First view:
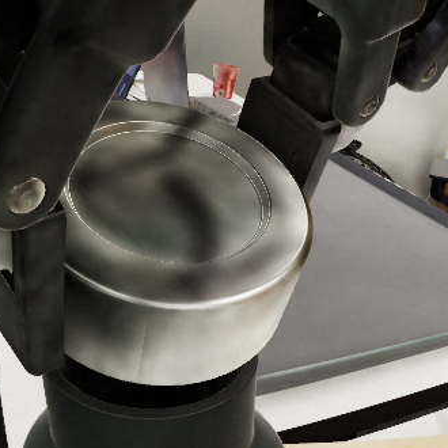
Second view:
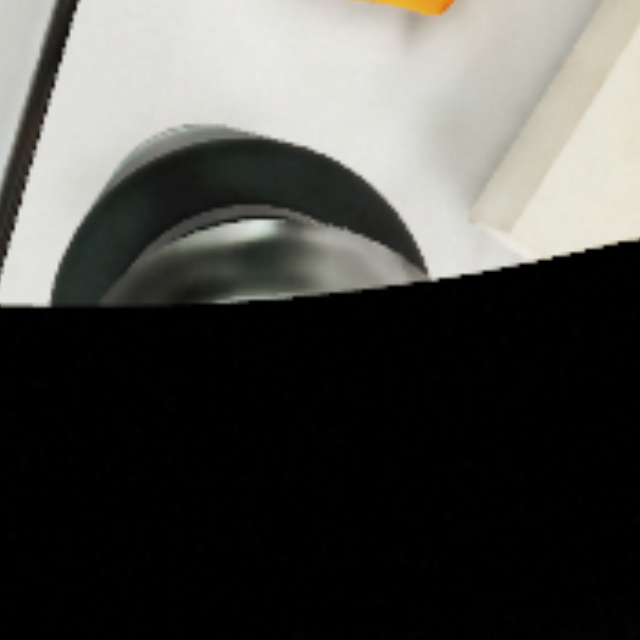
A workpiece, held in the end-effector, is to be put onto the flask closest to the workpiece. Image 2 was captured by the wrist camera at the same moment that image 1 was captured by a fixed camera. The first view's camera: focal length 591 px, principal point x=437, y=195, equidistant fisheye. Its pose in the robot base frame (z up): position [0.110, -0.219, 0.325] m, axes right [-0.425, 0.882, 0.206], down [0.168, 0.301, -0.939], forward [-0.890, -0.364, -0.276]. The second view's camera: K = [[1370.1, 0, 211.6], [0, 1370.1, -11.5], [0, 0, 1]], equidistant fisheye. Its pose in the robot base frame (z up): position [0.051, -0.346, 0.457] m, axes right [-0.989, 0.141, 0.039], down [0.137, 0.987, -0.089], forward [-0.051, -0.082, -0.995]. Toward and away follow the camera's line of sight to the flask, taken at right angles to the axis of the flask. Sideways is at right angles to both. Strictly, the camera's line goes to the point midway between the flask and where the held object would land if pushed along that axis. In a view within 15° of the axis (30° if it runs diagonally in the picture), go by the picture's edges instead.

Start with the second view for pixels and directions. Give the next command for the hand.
Swing the workpiece's tail end 4° to the right and 21° toward the top of the picture, pivoting on its leading end. Then guide it straight on.
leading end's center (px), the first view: x=150, y=267
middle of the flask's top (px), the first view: x=148, y=344
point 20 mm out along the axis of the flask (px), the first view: x=148, y=260
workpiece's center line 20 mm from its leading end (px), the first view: x=167, y=190
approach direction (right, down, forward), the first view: [-0.21, 0.94, 0.28]
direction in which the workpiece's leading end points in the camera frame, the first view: [-0.44, 0.76, 0.48]
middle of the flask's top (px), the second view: x=259, y=373
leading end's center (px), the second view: x=272, y=400
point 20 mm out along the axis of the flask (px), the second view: x=270, y=400
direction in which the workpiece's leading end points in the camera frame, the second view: [0.03, -0.27, 0.96]
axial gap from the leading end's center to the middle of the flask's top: 18 mm
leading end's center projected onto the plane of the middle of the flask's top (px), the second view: x=262, y=375
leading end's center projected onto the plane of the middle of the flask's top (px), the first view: x=150, y=344
